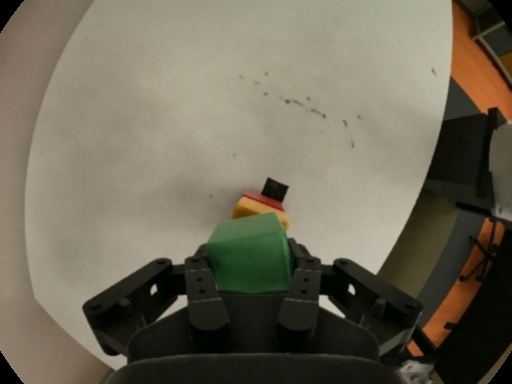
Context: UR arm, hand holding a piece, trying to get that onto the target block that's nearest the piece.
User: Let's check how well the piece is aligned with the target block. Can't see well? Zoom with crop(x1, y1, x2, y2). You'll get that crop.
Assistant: crop(180, 180, 320, 320)
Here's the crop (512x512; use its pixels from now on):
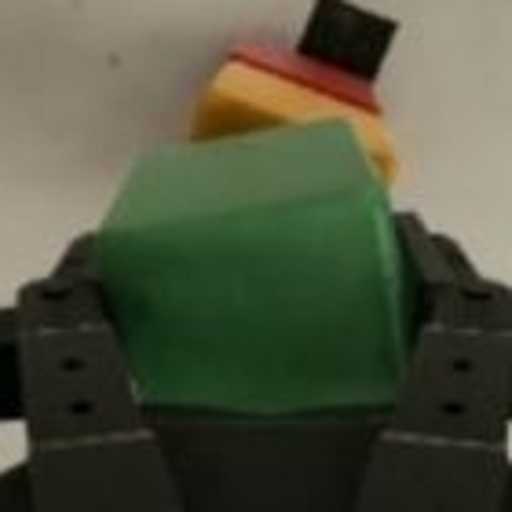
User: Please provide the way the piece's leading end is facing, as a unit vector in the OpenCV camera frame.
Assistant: [-0.03, -0.15, 0.99]
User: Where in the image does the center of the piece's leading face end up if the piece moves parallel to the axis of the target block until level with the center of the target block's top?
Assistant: (264, 222)
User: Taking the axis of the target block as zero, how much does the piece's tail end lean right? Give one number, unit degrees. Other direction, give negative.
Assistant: 5
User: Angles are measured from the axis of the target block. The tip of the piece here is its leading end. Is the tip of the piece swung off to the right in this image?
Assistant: No.
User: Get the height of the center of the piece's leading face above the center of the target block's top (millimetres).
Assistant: 7.5
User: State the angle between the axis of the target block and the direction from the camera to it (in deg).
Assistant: 21
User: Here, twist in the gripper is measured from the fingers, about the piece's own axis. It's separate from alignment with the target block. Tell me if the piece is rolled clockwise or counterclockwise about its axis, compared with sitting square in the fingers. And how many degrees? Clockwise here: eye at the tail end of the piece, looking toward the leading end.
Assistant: 11° counterclockwise
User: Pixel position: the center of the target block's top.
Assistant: (266, 220)
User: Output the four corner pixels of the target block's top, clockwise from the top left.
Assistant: (206, 90), (401, 165), (322, 336), (140, 267)
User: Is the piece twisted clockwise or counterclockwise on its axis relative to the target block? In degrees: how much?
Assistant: 32° counterclockwise
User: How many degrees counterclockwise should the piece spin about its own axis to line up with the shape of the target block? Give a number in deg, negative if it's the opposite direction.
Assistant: -32
